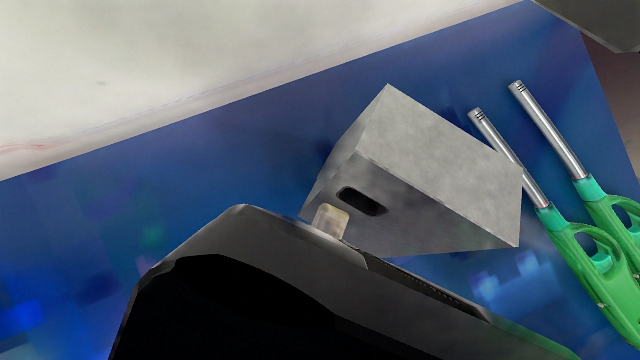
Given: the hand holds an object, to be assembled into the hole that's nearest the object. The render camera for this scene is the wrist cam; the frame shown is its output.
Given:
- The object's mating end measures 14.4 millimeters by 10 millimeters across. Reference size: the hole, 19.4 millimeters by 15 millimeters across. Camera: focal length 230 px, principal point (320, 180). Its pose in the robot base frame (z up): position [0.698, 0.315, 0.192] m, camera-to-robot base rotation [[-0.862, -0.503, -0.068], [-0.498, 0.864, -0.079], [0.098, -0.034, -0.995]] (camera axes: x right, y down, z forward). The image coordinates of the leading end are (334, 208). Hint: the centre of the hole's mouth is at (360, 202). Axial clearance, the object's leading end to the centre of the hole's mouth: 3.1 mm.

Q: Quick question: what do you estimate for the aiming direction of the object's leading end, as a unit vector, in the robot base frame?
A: [0.09, -0.95, -0.31]
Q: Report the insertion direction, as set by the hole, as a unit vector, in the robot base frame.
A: [0.00, -0.93, -0.36]
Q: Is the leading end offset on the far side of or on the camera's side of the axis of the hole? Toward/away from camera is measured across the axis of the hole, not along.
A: far side
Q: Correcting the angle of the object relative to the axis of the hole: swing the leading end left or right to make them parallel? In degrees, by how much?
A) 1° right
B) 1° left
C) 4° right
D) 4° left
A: C
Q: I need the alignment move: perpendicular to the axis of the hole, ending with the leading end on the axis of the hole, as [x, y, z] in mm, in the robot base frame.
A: [-6.4, -4.8, 12.4]
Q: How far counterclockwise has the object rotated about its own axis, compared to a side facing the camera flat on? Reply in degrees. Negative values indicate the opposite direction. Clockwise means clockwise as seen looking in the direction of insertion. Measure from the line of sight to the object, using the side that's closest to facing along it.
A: -13
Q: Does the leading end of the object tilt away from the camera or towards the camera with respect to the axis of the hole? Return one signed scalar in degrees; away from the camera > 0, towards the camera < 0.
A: -4
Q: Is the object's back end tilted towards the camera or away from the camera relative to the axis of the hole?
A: away
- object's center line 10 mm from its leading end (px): (327, 228)
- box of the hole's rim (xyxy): [335, 185, 389, 217]
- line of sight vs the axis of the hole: 65°
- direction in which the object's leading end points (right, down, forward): [0.37, -0.85, 0.38]
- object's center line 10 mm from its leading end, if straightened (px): (325, 227)
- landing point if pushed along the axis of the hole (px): (337, 203)
